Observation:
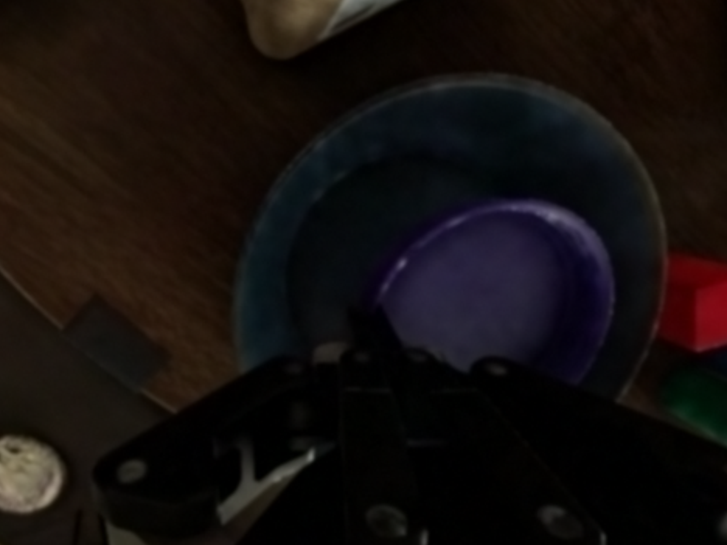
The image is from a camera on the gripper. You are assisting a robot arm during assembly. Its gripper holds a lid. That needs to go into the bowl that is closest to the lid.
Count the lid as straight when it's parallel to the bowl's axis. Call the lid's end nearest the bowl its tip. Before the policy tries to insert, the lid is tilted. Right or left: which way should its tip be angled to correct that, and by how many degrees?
Right, 5.5 degrees
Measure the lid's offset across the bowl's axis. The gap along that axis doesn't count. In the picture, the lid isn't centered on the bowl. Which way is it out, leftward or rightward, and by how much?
Rightward, 2 mm
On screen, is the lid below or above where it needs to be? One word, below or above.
above
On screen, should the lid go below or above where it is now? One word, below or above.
below
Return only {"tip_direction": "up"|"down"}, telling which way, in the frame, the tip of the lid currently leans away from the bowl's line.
{"tip_direction": "up"}
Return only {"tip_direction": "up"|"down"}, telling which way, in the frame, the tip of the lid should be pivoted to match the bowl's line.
{"tip_direction": "down"}
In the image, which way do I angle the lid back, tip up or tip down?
Tip down
